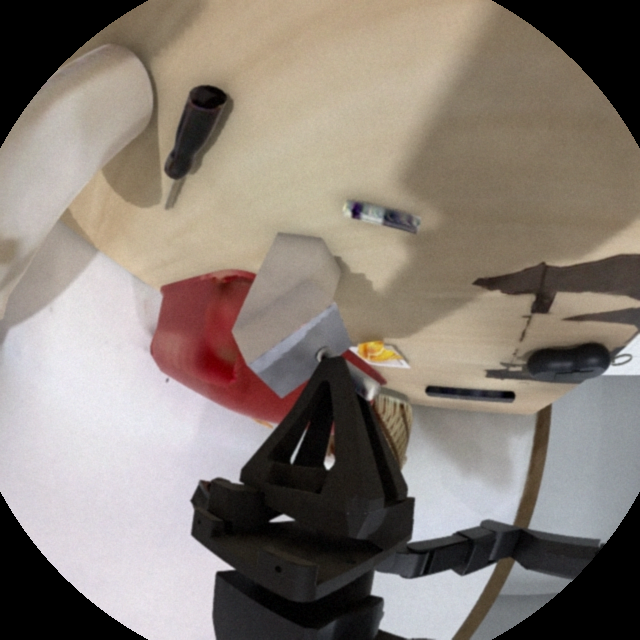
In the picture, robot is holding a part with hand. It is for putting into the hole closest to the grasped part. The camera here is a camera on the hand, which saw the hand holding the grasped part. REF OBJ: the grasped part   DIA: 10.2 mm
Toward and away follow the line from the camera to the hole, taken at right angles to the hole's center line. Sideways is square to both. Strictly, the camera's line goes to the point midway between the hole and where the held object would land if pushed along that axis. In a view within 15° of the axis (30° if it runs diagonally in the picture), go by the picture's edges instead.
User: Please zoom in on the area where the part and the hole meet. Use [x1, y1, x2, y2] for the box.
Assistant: [280, 330, 380, 430]
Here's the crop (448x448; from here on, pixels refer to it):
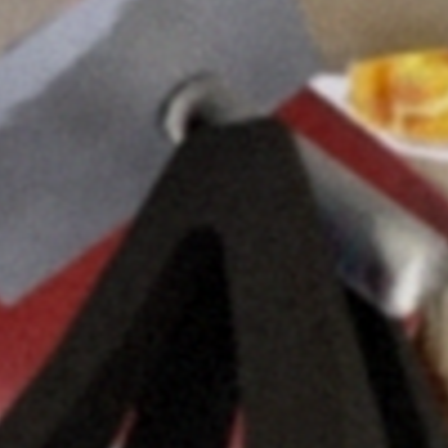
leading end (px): [193, 106]
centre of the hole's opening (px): [192, 107]
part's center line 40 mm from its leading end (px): [396, 261]
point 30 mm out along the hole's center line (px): [322, 253]
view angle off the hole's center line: 51°

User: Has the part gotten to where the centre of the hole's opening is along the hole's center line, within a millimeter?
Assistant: yes
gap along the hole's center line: 0.4 mm
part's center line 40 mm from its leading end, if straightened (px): [375, 309]
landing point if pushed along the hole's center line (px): [192, 105]

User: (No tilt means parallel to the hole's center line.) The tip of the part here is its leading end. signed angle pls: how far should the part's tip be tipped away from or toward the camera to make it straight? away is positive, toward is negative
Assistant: -7°

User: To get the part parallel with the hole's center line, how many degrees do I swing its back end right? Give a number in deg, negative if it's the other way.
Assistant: -8

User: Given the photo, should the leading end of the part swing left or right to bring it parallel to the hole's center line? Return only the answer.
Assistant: right

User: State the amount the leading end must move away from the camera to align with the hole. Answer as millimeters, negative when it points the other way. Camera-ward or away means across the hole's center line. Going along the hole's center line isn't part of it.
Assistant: 0.4

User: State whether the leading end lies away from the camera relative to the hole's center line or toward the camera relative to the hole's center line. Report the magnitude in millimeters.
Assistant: toward, 0.4 mm
